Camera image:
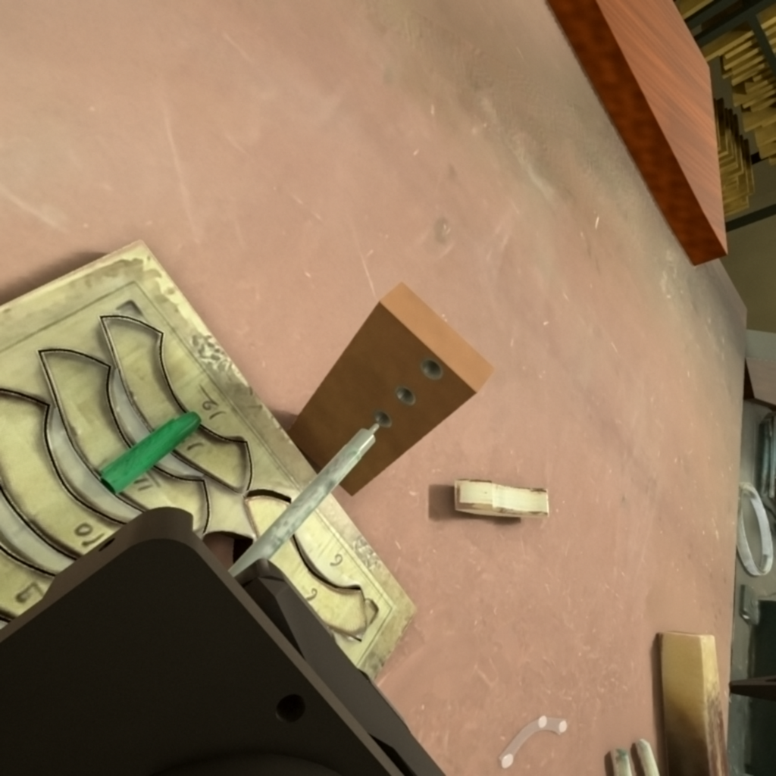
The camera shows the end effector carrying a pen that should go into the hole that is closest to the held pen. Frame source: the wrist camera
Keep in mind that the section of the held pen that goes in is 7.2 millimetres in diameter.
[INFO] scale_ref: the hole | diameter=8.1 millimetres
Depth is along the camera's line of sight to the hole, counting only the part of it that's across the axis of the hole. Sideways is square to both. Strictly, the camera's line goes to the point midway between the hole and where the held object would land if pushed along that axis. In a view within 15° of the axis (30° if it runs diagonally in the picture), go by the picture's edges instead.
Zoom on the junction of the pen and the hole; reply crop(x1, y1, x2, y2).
crop(300, 350, 430, 480)
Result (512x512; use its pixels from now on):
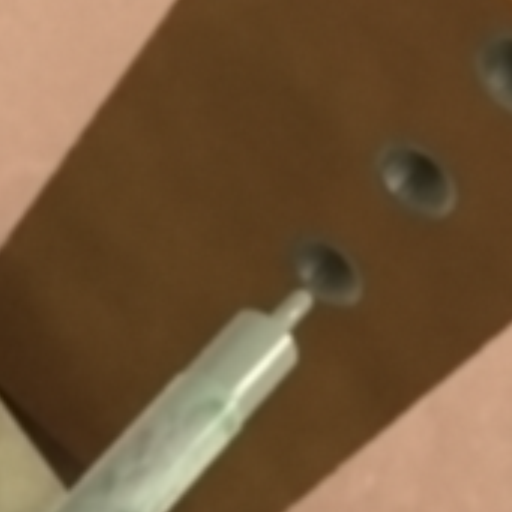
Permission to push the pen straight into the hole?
Yes. It's lined up and straight, so slide it straight in.
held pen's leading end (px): (306, 294)
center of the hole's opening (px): (414, 179)
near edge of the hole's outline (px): (431, 160)
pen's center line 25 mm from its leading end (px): (155, 460)
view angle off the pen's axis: 56°
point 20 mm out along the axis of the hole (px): (311, 294)
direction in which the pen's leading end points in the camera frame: [0.55, -0.57, 0.61]
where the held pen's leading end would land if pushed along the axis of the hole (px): (410, 179)
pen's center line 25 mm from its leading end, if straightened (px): (159, 457)
